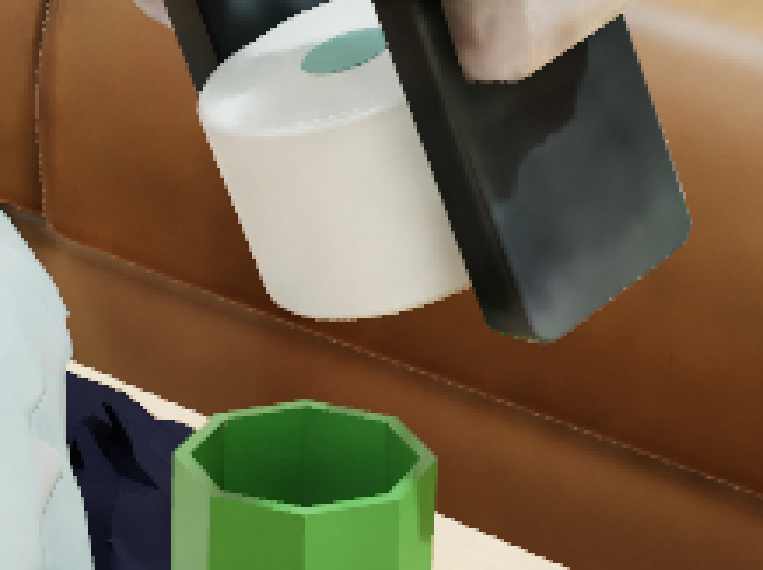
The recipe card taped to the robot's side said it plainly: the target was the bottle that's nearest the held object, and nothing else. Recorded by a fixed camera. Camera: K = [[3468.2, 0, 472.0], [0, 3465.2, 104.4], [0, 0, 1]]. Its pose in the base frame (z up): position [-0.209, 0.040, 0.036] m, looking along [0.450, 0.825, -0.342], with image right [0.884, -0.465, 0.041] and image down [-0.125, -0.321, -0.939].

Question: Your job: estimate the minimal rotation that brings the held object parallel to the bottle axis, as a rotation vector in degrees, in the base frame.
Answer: [6, 20, 0]
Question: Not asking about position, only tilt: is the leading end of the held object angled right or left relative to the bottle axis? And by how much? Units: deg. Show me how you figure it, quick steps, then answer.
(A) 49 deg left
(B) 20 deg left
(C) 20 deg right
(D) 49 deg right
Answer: Leading end at (415, 240)
20 mm back along its center line: (348, 57)
If it were straight, that would be at (422, 42)
The difference has a component of 73.9 px left
At about 10.7 px/mm, that's 73.9 / 10.7 = 6.9 mm
Its top leans asin(6.9 / 20) = 20° that way, so its leading end points right
So: C
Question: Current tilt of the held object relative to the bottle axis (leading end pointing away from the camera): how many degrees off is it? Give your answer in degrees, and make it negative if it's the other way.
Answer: 4
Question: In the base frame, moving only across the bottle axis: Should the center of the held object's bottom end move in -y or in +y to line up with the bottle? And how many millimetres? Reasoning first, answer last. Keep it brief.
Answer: Move right ≈ -9.8 mm, along [0.89, -0.45, 0.00]
Move away from the camera ≈ -10.5 mm, along [0.45, 0.89, 0.00]
y: -9.8 × -0.45 + -10.5 × 0.89 = -4.9 mm
So: -y, 4.9 mm
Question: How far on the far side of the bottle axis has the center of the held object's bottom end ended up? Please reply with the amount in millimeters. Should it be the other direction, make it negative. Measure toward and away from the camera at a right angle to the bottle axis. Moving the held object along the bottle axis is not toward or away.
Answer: 10.5
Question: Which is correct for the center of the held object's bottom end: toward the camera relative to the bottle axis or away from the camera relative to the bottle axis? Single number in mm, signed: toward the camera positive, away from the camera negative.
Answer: -10.5
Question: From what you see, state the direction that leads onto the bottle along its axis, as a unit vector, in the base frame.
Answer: [0.00, 0.00, -1.00]
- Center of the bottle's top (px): (305, 455)
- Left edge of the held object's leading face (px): (266, 284)
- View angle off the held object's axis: 66 deg
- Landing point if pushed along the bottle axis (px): (408, 411)
